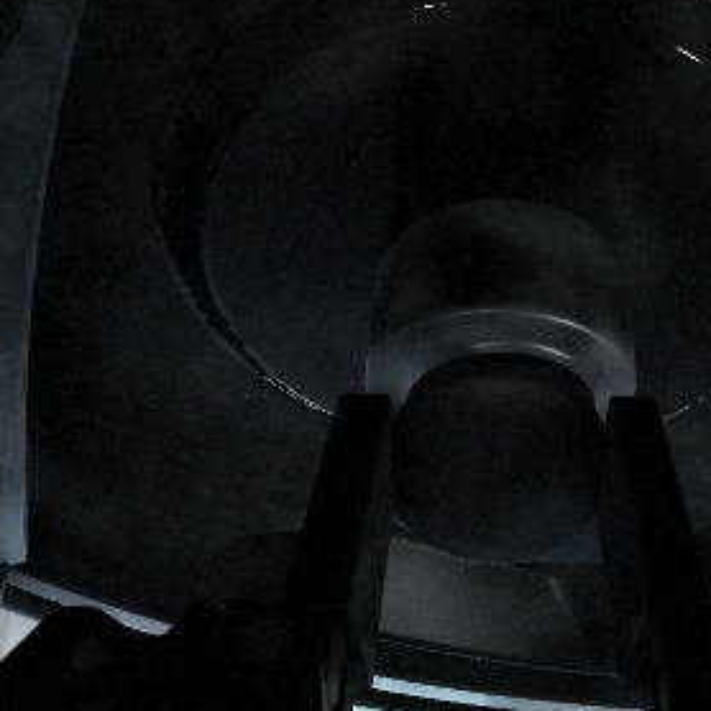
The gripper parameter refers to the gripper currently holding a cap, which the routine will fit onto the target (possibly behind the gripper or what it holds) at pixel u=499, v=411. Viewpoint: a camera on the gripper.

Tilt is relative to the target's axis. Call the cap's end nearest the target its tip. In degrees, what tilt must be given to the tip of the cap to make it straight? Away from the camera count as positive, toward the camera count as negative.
-27°
